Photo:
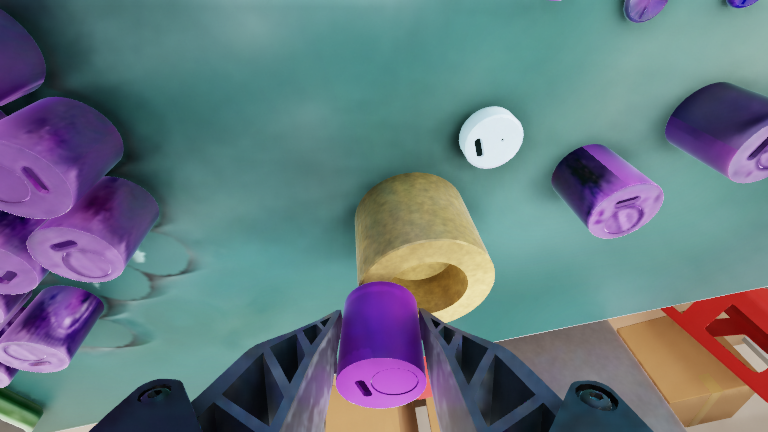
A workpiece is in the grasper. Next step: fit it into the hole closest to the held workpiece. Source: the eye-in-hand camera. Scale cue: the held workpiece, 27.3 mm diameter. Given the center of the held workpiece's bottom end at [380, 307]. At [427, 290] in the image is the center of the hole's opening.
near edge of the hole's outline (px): [424, 262]
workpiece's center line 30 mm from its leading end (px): [381, 385]
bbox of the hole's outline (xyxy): [386, 261, 467, 314]
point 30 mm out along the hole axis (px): [446, 368]
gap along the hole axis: 3 mm
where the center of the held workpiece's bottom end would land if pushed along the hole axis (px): [379, 300]
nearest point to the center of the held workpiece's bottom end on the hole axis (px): [428, 296]
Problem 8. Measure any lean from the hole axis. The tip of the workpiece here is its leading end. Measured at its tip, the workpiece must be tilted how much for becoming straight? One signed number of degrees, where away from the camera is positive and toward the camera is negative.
-7°
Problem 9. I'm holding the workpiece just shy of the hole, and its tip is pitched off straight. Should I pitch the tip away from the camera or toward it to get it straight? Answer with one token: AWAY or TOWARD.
TOWARD
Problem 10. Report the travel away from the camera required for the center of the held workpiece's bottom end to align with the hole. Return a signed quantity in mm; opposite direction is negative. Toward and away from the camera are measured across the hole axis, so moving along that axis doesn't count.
-2
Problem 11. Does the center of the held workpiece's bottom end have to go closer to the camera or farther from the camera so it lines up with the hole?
closer
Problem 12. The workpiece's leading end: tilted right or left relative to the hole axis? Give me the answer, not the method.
right
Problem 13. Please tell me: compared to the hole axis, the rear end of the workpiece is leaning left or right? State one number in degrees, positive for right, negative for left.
-4
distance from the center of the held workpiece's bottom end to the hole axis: 18 mm
